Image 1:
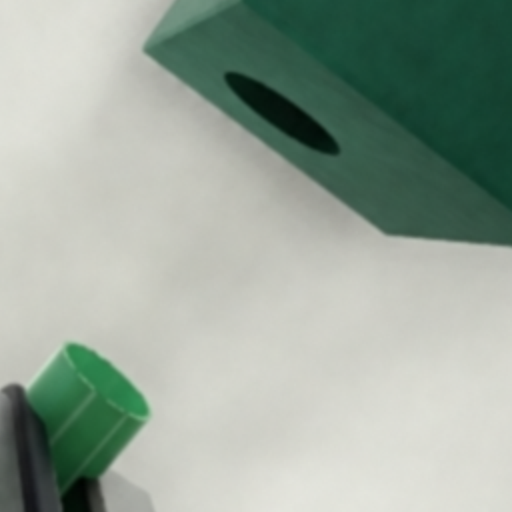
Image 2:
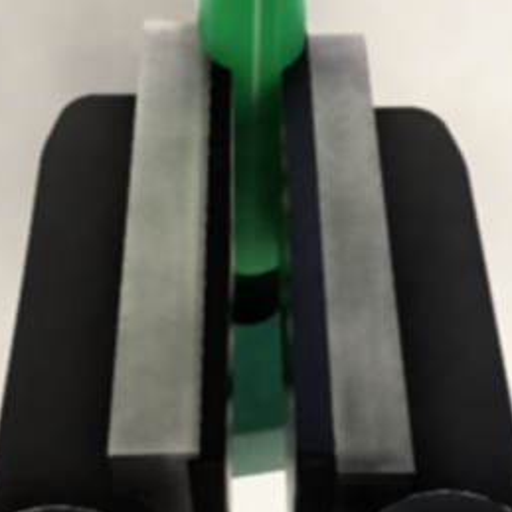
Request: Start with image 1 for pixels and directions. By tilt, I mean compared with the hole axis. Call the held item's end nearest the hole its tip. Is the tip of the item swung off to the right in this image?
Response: Yes.
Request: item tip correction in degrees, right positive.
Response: -6
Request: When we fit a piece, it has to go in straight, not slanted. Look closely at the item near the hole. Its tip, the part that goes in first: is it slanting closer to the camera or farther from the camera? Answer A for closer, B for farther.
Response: A
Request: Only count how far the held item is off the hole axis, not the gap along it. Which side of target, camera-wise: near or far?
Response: Near.
